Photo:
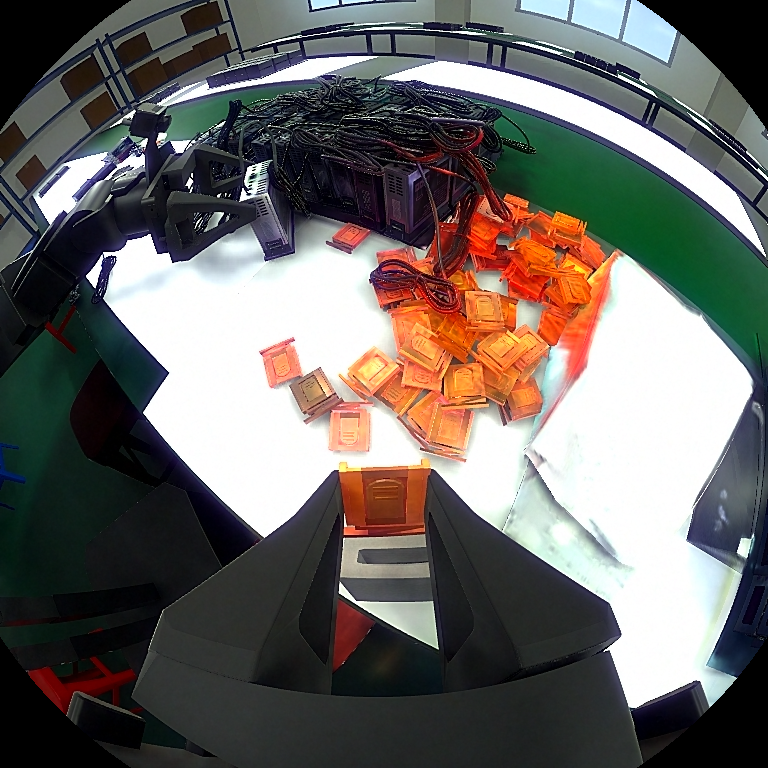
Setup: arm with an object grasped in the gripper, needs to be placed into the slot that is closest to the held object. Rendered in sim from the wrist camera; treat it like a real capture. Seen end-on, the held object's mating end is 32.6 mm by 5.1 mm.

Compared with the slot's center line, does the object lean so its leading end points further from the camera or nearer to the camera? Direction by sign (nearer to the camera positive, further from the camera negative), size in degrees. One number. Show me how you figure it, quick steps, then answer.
Leading end at [385, 532]
30 mm back along its center line: [384, 479]
If it were straight, that would be at [366, 484]
The difference has a component of 0.4 px further from the camera
At about 2.23 px/mm, that's 0.4 / 2.23 = 0.2 mm
Its tail end leans asin(0.2 / 30) = 0° that way
Answer: 0
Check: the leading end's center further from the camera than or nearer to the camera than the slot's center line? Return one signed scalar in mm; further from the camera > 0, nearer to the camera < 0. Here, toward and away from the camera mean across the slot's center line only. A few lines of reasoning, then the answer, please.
Leading end at [385, 532], slot at [396, 556]
Gap along the axis ≈ 23.5 mm
Pushed straight in, it lands at [396, 559]
Its miss has a component of 2.8 px nearer to the camera
Scale that way ≈ 1.88 px/mm
Offset = 2.8 / 1.88 = 1.5 mm
Answer: -1.5
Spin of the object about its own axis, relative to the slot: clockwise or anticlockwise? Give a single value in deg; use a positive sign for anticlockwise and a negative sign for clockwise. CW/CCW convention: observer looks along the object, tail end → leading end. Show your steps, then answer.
Across its leading end, its midline runs from [343, 533] to [427, 530]
Matched to the slot, that would run from [344, 529] to [427, 534]
So it's rolled about 8° anticlockwise
Answer: 8
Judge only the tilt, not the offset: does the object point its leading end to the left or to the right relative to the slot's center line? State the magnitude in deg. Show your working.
Leading end at [385, 532]
30 mm back along its center line: [384, 479]
If it were straight, that would be at [366, 484]
The difference has a component of 18.8 px to the right
At about 3.08 px/mm, that's 18.8 / 3.08 = 6.1 mm
Its tail end leans asin(6.1 / 30) = 12° that way, so its leading end points to the left
Answer: 12° left
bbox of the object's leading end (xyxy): [343, 526, 428, 537]
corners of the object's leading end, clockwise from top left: [344, 529], [426, 526], [428, 534], [343, 537]
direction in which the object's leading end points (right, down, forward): [0.01, 0.89, 0.46]
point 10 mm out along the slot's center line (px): [392, 545]
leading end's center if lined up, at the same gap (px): [385, 529]
